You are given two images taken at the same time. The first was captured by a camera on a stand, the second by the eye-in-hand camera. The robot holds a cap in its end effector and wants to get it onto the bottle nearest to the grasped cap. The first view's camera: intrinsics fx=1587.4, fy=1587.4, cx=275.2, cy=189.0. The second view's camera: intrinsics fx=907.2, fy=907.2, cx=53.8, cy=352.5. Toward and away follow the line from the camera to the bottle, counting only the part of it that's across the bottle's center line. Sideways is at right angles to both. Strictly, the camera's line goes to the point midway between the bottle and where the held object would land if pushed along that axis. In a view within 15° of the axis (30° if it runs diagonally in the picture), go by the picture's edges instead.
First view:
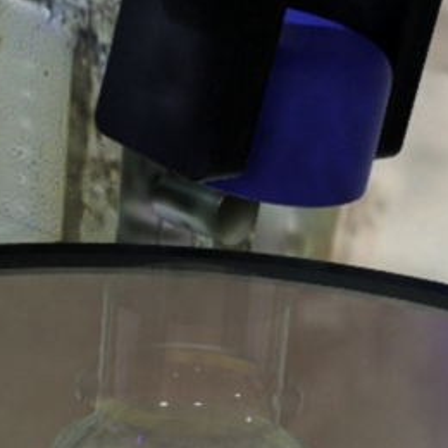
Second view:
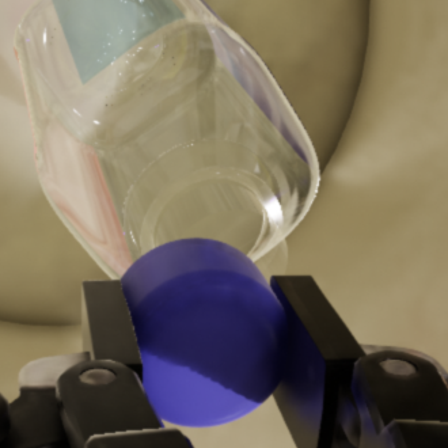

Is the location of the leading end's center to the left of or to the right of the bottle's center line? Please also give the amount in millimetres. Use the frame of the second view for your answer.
Left, 10.9 mm
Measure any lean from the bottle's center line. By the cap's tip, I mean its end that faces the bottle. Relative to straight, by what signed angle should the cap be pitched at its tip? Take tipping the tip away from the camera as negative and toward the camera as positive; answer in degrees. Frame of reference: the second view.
+8°
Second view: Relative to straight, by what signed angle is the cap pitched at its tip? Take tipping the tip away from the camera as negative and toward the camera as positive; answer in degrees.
-8°
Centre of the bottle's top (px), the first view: (197, 292)
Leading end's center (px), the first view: (256, 164)
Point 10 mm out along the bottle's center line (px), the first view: (203, 222)
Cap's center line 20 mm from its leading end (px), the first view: (289, 28)
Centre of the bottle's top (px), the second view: (227, 265)
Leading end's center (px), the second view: (189, 314)
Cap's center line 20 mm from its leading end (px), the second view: (209, 360)
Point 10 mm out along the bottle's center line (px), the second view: (239, 289)
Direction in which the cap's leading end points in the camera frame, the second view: [-0.04, -0.44, 0.90]
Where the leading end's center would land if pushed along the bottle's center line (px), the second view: (172, 273)
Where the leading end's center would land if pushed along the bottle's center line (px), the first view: (246, 274)
